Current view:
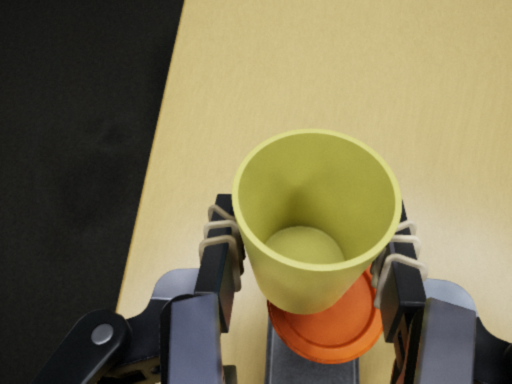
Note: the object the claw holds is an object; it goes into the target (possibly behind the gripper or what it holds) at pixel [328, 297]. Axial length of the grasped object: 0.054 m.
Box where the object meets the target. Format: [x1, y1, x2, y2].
[220, 140, 440, 360]
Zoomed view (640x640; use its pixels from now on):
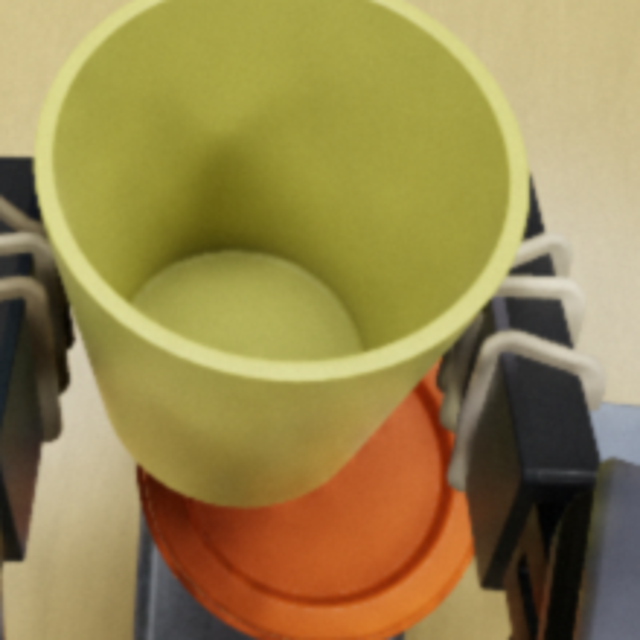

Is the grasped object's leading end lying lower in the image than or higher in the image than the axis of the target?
higher

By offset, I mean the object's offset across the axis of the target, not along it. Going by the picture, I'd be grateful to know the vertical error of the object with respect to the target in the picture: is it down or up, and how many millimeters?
Up, 9.1 mm

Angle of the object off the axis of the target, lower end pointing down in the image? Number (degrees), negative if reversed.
11.7

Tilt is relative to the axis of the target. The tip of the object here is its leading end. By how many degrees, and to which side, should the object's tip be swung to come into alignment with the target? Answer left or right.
2.8 degrees, right
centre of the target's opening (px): (314,458)
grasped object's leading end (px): (235,371)
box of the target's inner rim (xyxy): [179, 324, 451, 603]
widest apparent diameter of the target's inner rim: 285 px
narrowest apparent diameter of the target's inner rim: 267 px
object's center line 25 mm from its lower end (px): (251,287)

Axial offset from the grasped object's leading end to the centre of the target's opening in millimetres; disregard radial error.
Hard to tell from nearly end-on: probably 15 to 33 mm. A side view would settle it.
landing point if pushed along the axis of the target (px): (231,396)
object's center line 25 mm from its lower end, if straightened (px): (243,330)
